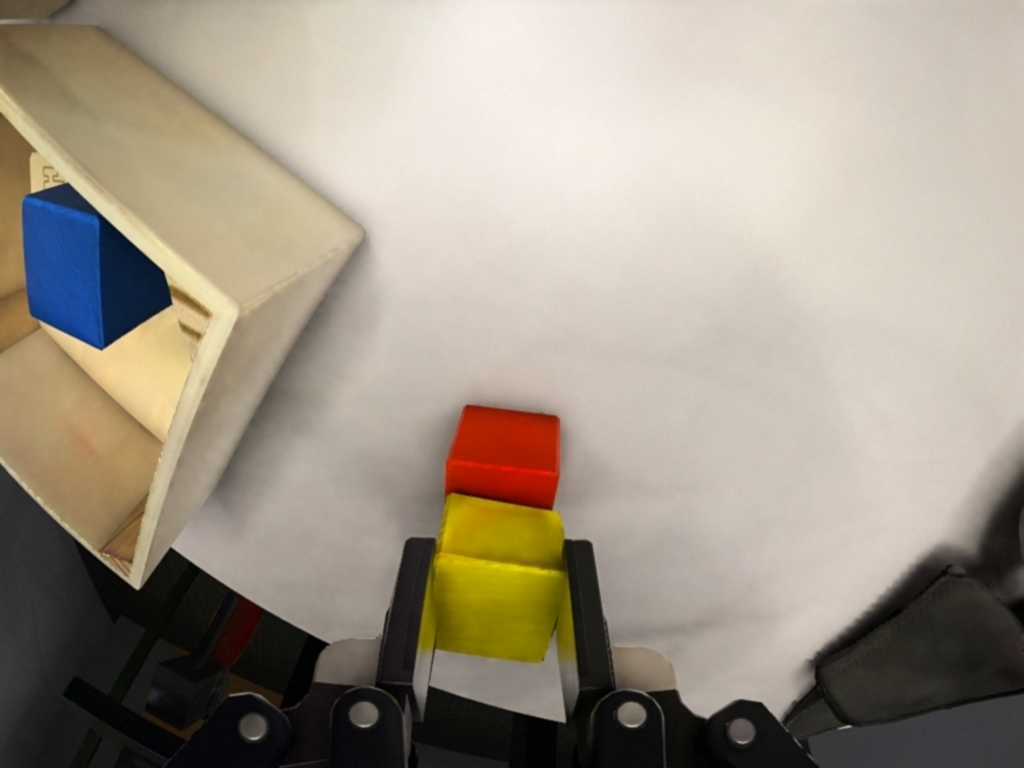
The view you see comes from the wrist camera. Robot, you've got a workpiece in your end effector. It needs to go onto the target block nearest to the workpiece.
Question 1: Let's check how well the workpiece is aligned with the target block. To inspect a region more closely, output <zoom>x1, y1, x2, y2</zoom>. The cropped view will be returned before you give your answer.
<zoom>330, 430, 580, 680</zoom>
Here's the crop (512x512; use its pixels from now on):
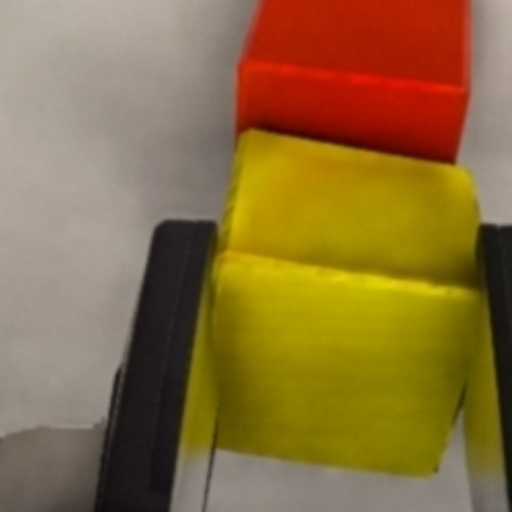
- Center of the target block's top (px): (343, 162)
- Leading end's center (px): (336, 240)
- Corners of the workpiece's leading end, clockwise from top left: (241, 124), (475, 165), (421, 339), (209, 305)
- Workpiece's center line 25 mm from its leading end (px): (335, 364)
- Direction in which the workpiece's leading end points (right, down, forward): [-0.02, -0.28, 0.96]
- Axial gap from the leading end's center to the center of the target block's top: 5.6 mm
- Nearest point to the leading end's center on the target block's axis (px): (338, 192)
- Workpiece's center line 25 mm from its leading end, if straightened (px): (313, 395)
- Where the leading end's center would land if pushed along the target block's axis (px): (341, 210)
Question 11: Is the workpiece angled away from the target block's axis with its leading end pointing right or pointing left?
Left
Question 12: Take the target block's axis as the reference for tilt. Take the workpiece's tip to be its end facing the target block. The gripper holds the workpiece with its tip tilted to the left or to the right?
The tip is tilted to the left.
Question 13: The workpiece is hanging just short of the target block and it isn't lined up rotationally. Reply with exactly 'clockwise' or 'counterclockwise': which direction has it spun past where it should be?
clockwise
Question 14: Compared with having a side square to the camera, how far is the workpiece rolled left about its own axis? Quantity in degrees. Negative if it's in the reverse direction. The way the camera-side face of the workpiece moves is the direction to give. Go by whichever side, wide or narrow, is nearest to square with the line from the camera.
-11
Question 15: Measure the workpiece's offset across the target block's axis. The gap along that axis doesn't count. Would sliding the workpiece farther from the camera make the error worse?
Yes
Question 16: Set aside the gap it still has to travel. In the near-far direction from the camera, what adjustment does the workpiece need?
Move it nearer the camera.
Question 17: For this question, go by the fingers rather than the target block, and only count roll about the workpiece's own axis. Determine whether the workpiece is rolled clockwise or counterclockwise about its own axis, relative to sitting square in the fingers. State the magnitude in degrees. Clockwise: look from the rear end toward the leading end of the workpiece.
Clockwise, 10°
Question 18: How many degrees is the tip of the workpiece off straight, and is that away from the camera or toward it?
14°, away from the camera
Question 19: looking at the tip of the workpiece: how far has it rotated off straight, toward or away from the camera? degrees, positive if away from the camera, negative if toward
+14°
